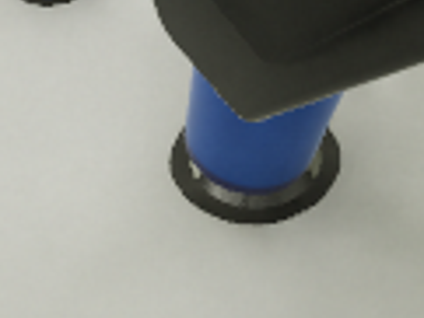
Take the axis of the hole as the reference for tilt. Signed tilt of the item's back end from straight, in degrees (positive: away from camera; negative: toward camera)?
-7°
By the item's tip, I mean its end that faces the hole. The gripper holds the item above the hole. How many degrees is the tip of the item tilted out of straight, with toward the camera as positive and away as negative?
-7°
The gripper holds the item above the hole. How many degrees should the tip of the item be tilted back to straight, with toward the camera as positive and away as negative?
+7°
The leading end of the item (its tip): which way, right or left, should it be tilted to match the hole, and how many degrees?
Right, 10°
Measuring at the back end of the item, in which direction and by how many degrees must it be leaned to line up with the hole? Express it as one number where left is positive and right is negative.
+10°
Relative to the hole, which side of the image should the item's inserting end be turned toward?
Right
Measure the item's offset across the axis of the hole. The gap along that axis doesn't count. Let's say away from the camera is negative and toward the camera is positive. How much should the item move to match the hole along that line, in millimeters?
-1.5 mm
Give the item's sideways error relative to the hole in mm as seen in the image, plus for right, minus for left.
-0.8 mm
